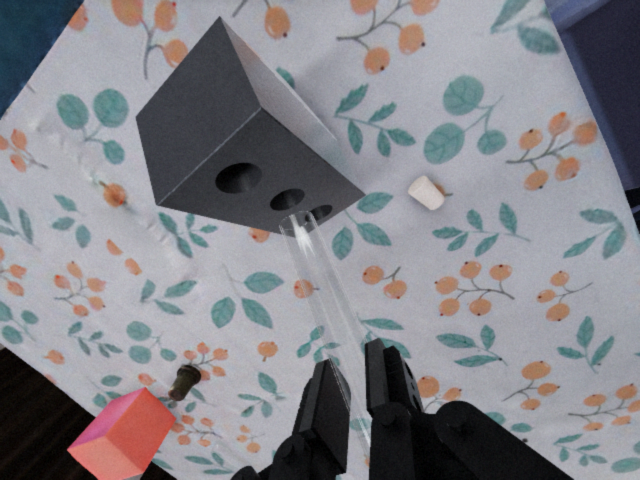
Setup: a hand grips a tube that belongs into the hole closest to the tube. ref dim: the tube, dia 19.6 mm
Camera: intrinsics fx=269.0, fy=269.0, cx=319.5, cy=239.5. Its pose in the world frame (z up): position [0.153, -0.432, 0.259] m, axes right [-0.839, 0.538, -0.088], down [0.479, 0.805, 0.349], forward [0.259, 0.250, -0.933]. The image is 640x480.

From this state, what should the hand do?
Move the tube 1.5 mm toward the viewer. Then guide it straight in.

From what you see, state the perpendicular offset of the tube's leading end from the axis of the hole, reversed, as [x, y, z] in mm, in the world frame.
[-0.7, -0.8, 1.1]

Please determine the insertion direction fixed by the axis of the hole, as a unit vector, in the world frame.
[0.00, -0.82, -0.57]

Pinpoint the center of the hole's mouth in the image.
[287, 200]

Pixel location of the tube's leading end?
[296, 220]

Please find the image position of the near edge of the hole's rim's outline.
[283, 191]

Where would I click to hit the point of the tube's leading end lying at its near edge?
[292, 213]

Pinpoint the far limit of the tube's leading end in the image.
[298, 227]

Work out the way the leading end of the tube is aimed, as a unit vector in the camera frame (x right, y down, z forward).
[-0.37, -0.87, 0.33]

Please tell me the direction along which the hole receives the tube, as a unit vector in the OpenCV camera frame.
[-0.39, -0.86, 0.33]

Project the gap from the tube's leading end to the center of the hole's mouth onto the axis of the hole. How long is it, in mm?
13.2 mm

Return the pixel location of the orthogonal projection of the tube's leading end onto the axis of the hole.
[296, 219]

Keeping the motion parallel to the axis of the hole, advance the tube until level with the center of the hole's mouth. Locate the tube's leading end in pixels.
[287, 201]
